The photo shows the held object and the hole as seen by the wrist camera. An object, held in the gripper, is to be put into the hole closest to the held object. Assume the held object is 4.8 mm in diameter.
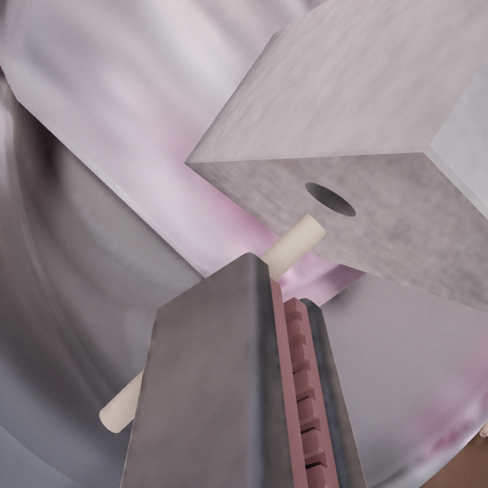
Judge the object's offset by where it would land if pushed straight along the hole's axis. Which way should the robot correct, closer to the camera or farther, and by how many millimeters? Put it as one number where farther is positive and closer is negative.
+2 mm
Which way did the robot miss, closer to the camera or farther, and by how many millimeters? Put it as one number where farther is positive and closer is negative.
-2 mm
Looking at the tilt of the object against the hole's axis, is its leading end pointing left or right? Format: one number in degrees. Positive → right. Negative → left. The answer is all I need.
13
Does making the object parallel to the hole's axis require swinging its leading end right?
No
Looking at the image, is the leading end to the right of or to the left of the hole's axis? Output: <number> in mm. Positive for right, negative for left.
0
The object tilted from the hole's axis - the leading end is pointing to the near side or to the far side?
Near side
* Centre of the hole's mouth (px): (330, 199)
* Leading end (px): (315, 223)
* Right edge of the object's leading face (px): (326, 233)
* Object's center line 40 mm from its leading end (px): (144, 388)
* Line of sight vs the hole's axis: 74°
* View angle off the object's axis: 83°
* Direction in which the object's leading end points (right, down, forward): [0.72, -0.69, -0.02]
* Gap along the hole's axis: 5 mm
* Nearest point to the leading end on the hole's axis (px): (313, 224)
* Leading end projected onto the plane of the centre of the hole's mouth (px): (332, 197)
